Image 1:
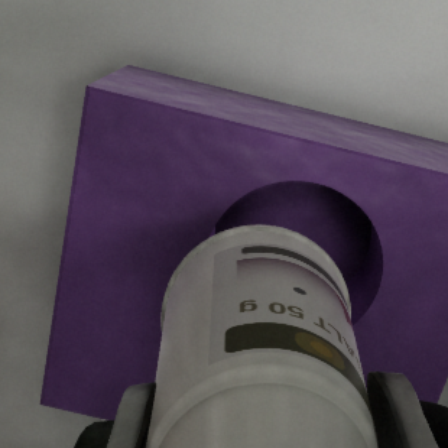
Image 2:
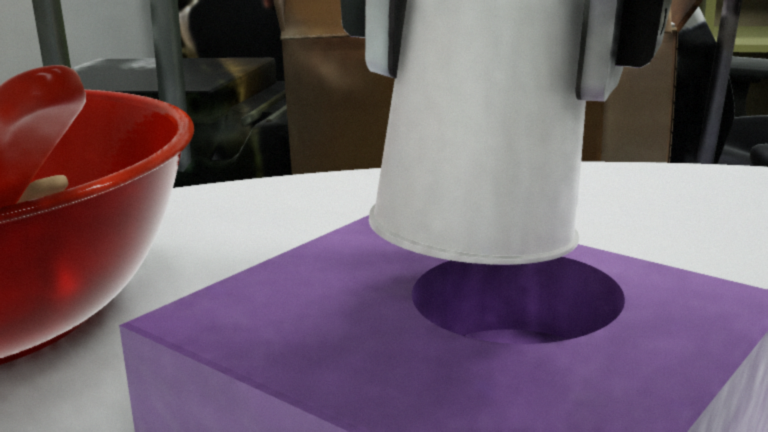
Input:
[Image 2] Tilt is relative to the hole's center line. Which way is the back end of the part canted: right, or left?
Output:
It's canted right.

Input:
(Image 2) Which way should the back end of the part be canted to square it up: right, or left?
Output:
It should be canted left.

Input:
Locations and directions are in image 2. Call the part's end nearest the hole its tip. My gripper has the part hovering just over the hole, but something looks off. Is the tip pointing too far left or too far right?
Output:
Too far left.

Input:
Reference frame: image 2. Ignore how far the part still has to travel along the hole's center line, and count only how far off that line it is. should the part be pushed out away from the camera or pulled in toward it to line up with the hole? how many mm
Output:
pushed out away from the camera, 2.0 mm

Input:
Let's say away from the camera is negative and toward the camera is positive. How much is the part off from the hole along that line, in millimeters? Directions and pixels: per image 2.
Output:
+2.0 mm

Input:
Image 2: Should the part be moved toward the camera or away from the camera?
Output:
away from the camera

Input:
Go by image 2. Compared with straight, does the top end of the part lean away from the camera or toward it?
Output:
away

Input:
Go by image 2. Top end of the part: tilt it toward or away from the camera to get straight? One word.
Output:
toward

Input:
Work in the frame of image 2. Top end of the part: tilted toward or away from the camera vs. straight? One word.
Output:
away

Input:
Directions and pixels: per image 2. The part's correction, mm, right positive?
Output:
10.0 mm
